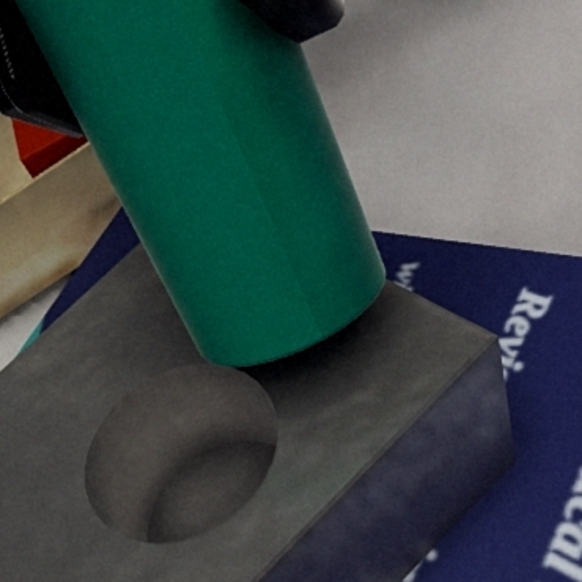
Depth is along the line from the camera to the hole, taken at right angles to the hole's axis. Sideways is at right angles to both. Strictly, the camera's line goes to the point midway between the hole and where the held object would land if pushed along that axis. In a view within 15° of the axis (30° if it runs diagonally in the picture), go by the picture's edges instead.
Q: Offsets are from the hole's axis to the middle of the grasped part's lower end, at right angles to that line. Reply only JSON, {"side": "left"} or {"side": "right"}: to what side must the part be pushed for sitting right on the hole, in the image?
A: {"side": "left"}
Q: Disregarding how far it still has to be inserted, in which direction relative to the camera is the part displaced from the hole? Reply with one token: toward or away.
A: away
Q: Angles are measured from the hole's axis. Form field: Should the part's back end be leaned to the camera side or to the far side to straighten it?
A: The back end should be leaned 24° to the camera side.
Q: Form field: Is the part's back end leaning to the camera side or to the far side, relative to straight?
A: The back end leans 24° to the far side.
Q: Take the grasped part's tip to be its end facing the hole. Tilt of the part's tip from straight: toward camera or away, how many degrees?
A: Toward, 24°
